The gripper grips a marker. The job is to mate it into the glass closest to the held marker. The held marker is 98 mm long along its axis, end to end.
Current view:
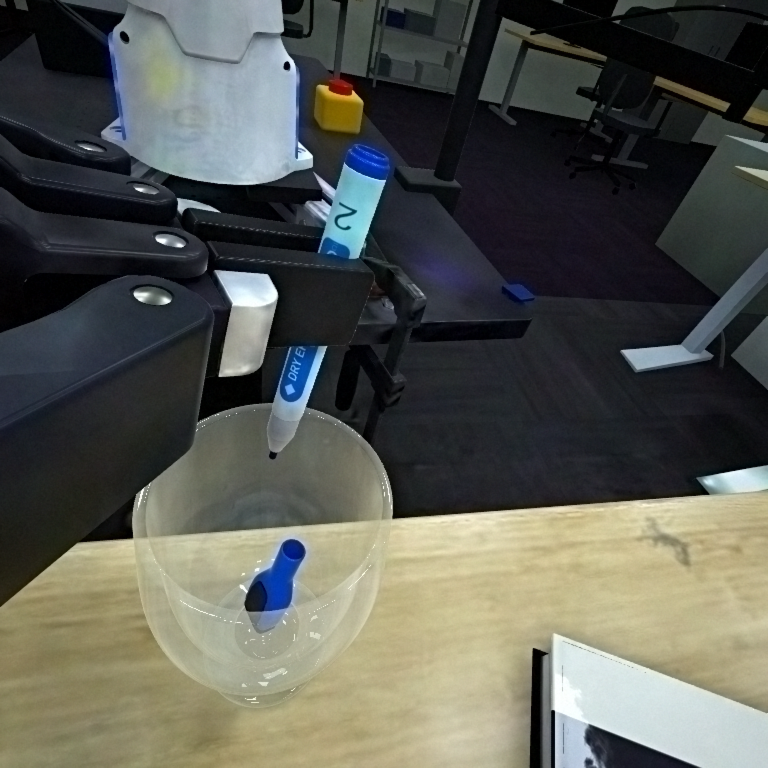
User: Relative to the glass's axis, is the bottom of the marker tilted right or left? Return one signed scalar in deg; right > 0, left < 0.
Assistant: -10.8

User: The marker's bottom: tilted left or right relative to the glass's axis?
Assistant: Left

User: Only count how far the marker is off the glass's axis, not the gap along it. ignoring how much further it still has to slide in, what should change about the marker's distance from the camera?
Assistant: make it closer

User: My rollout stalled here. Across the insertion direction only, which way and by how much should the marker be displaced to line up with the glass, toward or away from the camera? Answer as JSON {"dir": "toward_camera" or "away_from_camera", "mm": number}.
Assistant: {"dir": "toward_camera", "mm": 11.7}

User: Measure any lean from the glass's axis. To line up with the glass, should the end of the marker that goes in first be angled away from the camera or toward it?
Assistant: away

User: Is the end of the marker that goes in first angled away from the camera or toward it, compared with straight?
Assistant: toward

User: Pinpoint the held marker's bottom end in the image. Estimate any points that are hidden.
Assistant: (272, 458)

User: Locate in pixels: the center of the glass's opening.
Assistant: (272, 491)

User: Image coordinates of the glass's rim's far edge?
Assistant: (274, 408)

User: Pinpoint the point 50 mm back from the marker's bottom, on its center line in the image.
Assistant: (311, 335)

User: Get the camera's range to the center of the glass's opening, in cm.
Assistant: 14.8 cm

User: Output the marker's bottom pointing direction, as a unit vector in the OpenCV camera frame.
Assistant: [-0.36, 0.75, 0.56]

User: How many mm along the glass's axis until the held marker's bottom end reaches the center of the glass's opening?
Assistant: 1.7 mm

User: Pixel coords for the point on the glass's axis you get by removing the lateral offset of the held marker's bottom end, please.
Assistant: (272, 488)

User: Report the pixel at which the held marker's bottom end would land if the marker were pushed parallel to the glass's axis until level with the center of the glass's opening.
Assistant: (271, 461)
